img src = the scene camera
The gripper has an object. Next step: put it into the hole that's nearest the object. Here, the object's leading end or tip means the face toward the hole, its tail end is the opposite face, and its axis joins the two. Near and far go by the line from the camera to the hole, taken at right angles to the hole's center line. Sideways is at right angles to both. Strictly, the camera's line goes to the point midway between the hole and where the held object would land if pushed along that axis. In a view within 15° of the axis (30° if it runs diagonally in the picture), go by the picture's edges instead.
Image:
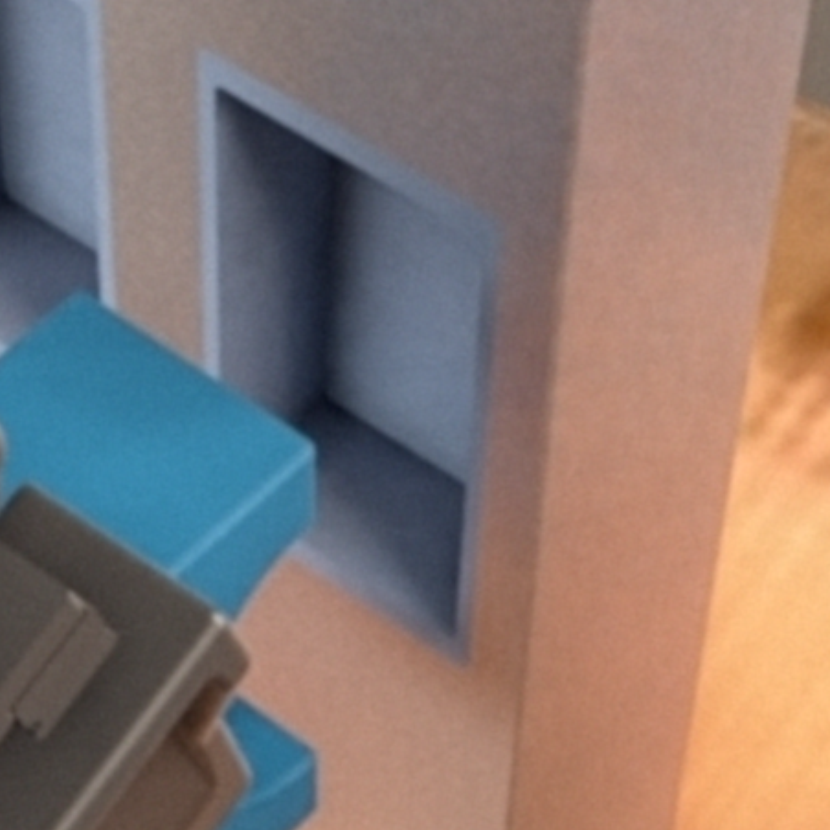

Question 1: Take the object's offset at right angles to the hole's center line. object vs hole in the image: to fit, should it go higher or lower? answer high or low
high
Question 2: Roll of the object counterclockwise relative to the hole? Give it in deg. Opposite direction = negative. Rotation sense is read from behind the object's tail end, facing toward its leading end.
0
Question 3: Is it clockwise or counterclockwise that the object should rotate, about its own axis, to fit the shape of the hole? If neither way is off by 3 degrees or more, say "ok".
ok
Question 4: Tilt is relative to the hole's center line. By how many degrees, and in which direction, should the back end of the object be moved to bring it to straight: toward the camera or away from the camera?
2°, toward the camera
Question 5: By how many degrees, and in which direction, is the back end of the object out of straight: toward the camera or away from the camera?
2°, away from the camera
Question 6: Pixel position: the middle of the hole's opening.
[340, 375]
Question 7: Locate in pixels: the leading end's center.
[205, 559]
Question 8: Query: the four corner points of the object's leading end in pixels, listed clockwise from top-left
[76, 286], [318, 446], [322, 809], [111, 654]
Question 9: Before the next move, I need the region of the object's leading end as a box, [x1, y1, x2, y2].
[76, 286, 322, 809]
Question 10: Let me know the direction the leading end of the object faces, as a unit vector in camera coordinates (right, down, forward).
[0.67, -0.57, 0.48]
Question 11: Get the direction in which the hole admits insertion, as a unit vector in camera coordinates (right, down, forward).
[0.65, -0.56, 0.51]
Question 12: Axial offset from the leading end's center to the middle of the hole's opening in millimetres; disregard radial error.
25.2 mm
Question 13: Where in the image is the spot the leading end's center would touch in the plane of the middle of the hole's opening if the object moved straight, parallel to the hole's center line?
[367, 413]
